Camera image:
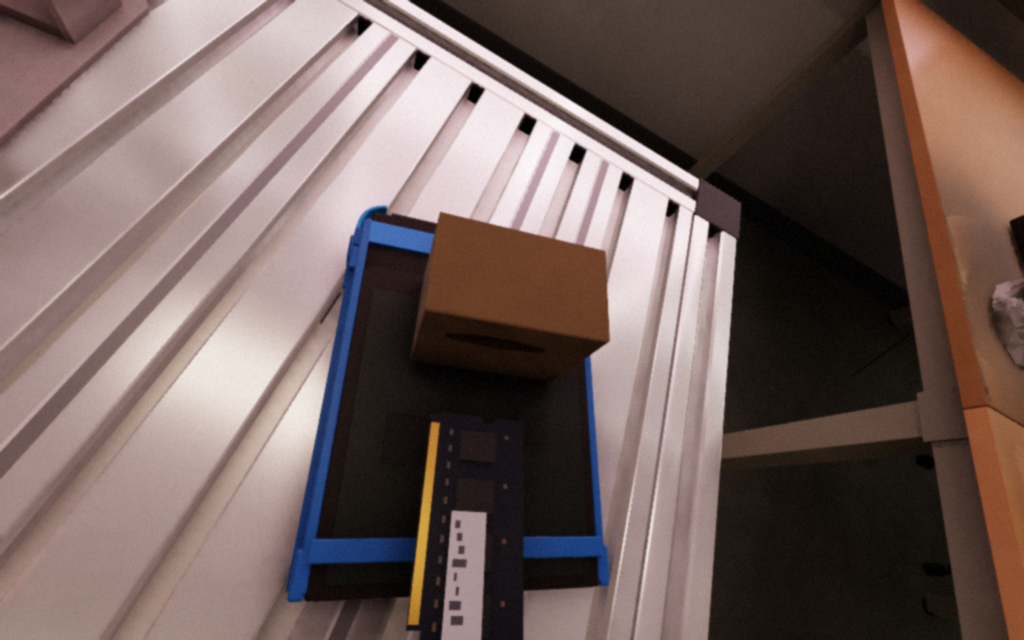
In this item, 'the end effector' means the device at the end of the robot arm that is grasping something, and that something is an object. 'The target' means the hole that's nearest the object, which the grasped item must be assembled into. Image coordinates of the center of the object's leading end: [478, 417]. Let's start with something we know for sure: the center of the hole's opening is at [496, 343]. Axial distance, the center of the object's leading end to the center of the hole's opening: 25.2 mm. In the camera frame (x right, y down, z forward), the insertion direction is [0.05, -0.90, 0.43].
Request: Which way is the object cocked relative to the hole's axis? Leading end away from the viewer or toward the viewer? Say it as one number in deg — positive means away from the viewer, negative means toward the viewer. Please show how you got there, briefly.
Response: If it were straight, the object would be seen about 78° from end-on
It's seen about 72° from end-on
Its back end leans 78 - 72 = 6° toward the viewer, so its leading end points away from the viewer
Answer: 6
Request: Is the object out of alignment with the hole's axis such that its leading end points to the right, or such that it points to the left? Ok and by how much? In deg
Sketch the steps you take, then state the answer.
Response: Leading end at [478, 417]
50 mm back along its center line: [467, 604]
If it were straight, that would be at [462, 602]
The difference has a component of 5.4 px to the right
At about 3.79 px/mm, that's 5.4 / 3.79 = 1.4 mm
Its back end leans asin(1.4 / 50) = 2° that way, so its leading end points to the left
Answer: left, 2 degrees
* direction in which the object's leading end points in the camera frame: [0.02, -0.85, 0.52]
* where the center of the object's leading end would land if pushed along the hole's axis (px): [484, 344]
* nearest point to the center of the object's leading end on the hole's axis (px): [491, 416]
